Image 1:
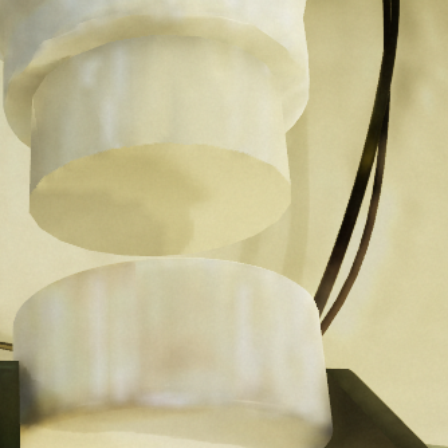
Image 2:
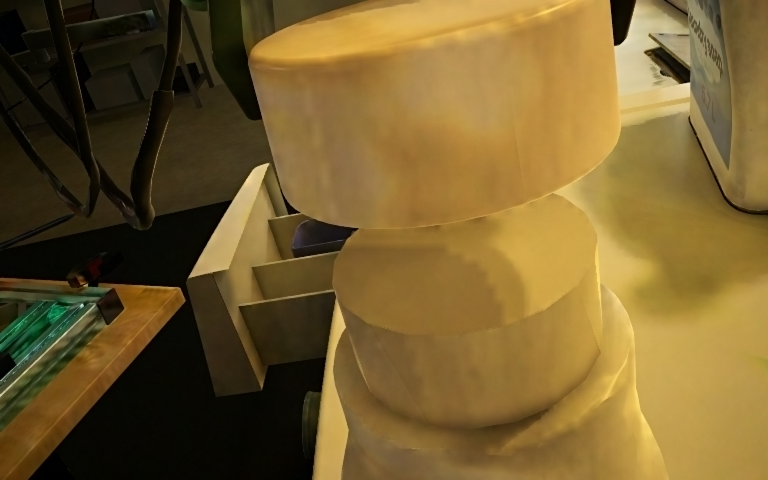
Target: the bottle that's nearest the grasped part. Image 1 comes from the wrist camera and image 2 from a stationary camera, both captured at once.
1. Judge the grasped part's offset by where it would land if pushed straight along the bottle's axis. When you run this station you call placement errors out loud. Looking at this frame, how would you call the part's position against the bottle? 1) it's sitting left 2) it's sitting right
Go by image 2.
2
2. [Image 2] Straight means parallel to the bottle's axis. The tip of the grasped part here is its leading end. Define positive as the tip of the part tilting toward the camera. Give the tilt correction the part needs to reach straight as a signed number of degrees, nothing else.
-5
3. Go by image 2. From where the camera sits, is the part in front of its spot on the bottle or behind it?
in front
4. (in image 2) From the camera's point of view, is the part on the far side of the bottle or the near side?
The near side
